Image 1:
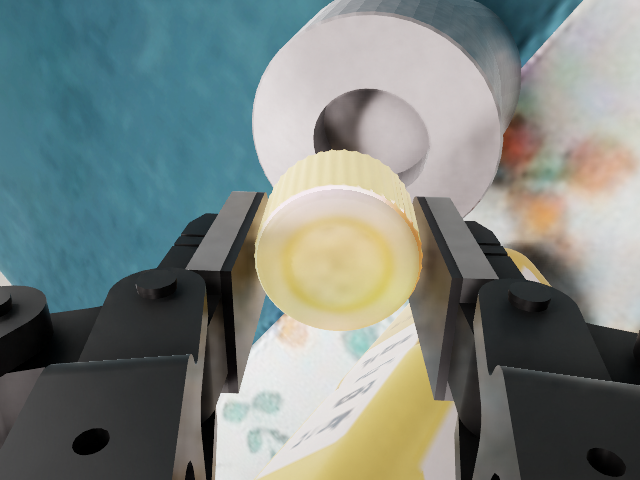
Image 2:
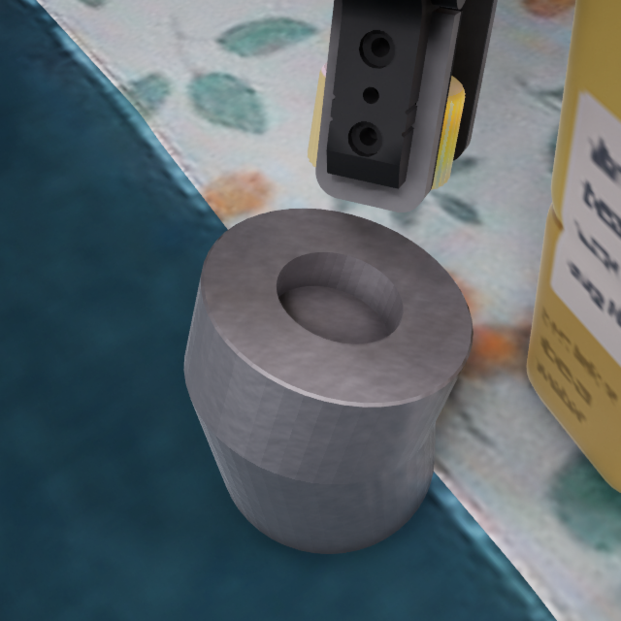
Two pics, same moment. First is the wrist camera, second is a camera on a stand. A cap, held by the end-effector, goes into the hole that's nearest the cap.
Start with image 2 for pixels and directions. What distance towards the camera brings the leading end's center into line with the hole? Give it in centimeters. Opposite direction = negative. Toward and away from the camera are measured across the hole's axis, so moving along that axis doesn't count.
0.06

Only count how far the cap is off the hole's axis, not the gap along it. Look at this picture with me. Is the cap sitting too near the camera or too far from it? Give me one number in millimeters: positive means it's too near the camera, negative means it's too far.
-0.6 mm

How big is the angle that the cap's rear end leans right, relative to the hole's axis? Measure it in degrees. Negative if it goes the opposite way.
-8

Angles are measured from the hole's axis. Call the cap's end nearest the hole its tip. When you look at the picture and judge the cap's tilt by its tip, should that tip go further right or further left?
The tip should go further left.

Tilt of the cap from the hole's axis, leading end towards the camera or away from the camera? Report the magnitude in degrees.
Towards, 13 deg

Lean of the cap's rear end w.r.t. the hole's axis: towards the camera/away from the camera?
Away
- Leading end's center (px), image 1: (339, 220)
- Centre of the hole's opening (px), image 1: (369, 145)
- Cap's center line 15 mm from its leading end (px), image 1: (337, 254)
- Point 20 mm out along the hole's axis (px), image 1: (354, 183)
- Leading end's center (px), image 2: (378, 165)
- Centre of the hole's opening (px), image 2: (340, 296)
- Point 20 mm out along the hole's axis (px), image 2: (362, 233)
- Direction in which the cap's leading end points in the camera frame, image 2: [-0.13, 0.86, 0.49]
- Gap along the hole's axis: 3.81 cm
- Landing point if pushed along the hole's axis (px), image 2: (334, 292)
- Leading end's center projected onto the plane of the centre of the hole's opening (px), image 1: (371, 140)

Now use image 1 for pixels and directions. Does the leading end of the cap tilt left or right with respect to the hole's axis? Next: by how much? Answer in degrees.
Left, 8 deg

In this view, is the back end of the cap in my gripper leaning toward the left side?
No
